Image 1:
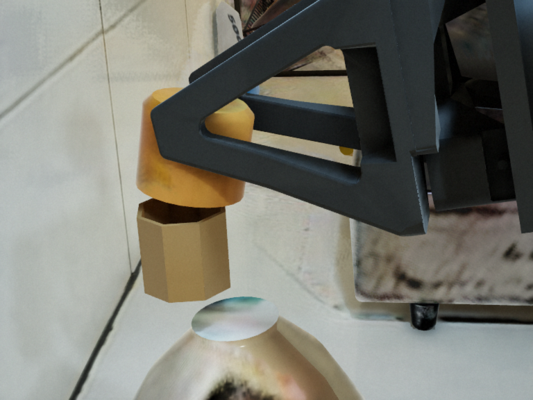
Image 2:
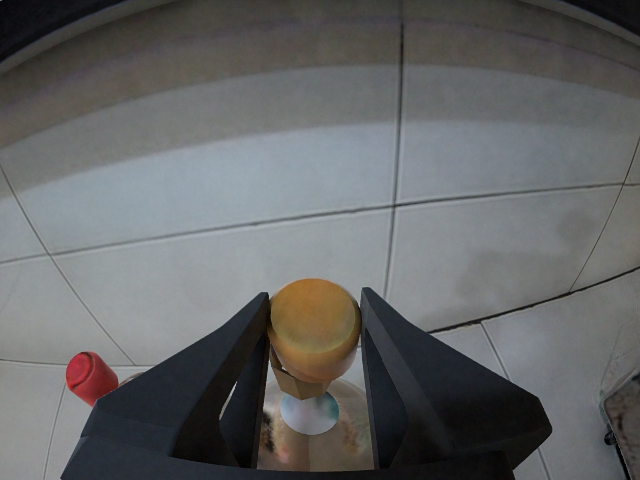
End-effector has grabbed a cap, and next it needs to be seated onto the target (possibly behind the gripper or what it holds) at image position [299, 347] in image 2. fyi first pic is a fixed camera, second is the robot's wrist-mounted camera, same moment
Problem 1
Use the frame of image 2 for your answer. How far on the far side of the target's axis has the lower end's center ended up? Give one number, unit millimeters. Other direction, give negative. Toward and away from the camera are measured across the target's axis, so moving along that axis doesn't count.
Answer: -2.0
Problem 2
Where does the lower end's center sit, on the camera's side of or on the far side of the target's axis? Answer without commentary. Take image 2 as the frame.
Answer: Camera's side
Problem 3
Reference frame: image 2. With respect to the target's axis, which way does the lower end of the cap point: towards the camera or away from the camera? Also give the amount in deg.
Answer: Away, 11°
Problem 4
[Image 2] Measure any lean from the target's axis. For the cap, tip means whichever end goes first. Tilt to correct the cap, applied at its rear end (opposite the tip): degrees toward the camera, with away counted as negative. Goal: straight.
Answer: -11°
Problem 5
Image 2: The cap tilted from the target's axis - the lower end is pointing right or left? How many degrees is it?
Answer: Left, 3°
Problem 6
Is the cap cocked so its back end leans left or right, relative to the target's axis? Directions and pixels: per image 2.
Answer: Right
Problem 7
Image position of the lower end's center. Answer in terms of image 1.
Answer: [190, 188]
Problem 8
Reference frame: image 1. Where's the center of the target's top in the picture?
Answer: [181, 207]
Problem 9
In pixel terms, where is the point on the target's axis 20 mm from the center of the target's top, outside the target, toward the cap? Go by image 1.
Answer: [175, 145]
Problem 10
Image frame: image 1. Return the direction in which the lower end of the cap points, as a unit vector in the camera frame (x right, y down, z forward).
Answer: [-0.15, 0.93, 0.33]
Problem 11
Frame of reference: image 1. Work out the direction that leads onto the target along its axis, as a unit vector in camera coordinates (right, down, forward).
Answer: [0.05, 0.92, 0.38]
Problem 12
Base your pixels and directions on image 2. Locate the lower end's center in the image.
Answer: [316, 344]
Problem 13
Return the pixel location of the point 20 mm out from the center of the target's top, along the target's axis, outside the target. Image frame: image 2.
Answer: [292, 320]
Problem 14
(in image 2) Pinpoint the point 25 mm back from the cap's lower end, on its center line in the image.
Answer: [317, 318]
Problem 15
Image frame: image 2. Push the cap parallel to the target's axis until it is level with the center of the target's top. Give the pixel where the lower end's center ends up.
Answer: [316, 348]
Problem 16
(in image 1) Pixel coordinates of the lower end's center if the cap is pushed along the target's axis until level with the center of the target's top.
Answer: [190, 198]
